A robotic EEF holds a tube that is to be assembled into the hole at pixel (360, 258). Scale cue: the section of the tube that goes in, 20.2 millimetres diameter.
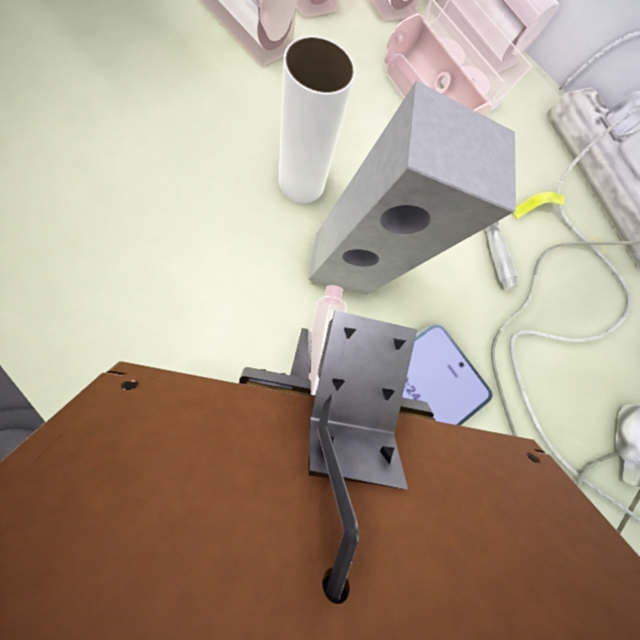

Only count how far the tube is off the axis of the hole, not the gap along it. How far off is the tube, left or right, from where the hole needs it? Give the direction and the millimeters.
13.8 mm left
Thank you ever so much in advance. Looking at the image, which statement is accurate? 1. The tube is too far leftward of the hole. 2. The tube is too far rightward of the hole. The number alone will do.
1
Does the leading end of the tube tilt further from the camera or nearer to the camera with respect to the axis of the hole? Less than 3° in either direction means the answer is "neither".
neither
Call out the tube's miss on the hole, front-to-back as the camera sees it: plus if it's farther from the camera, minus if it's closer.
+10.0 mm
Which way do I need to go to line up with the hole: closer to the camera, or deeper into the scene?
Closer to the camera.
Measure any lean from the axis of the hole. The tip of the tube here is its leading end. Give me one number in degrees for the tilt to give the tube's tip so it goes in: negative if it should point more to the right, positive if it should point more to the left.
+2°
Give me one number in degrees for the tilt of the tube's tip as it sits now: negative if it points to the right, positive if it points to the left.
-2°
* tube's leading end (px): (334, 288)
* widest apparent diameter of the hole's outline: 37 px
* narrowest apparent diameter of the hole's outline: 17 px
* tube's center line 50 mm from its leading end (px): (320, 363)
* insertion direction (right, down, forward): [0.15, -0.96, 0.24]
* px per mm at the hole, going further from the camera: 0.7
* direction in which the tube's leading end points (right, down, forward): [0.19, -0.96, 0.21]
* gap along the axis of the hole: 18.4 mm
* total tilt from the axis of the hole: 2°
